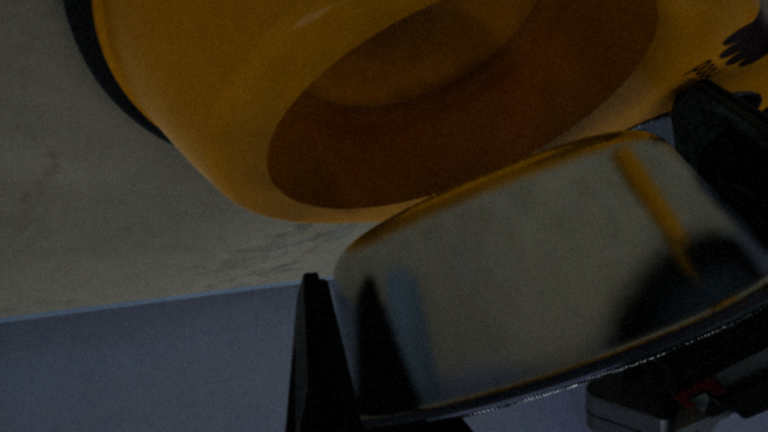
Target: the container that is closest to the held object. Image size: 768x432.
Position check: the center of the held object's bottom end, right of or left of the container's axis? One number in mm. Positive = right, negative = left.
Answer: -1.7
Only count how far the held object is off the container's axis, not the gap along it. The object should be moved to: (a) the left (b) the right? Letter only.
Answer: b
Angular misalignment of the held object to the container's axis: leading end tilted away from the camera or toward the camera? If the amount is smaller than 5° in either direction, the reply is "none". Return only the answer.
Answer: toward
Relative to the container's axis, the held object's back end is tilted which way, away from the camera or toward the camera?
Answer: away
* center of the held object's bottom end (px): [482, 201]
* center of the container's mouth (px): [457, 127]
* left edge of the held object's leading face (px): [347, 257]
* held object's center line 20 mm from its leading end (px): [507, 261]
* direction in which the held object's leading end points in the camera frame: [-0.35, -0.92, 0.18]
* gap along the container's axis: 27.2 mm
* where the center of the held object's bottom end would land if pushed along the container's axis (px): [452, 128]
